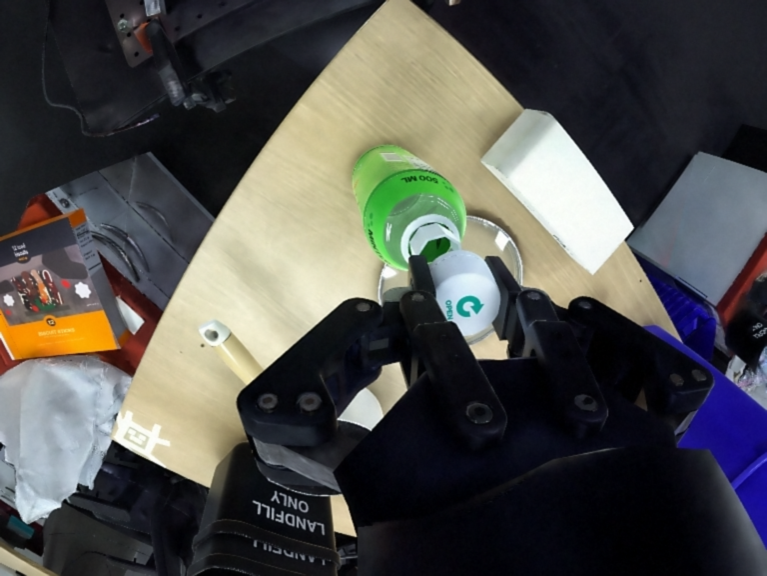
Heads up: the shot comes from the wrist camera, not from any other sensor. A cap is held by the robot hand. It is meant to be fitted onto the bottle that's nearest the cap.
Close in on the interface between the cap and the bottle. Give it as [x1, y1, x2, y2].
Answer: [400, 210, 520, 330]
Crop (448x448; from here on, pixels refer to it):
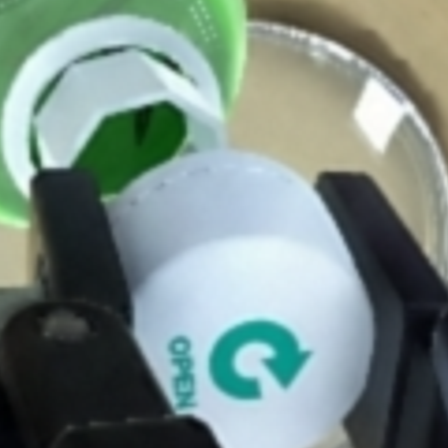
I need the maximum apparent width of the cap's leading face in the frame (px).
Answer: 254
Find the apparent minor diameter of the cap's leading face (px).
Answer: 218
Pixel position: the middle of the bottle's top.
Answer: [148, 177]
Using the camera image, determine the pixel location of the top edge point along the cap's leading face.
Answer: [223, 148]
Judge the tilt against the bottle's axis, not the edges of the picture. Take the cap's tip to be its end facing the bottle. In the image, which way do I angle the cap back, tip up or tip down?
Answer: Tip down
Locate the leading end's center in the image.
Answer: [211, 265]
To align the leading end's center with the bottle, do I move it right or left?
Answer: Left
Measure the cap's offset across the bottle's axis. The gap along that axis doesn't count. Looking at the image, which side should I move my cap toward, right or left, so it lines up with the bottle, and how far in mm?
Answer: Left, 0.9 mm
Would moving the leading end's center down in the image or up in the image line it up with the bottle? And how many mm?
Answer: 0.3 mm up
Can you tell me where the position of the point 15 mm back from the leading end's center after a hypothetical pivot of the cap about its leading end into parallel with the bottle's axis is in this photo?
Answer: [252, 327]
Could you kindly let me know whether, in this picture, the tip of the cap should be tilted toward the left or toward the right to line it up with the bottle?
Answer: The tip should be tilted toward the left.
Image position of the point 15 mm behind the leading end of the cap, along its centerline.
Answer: [234, 333]
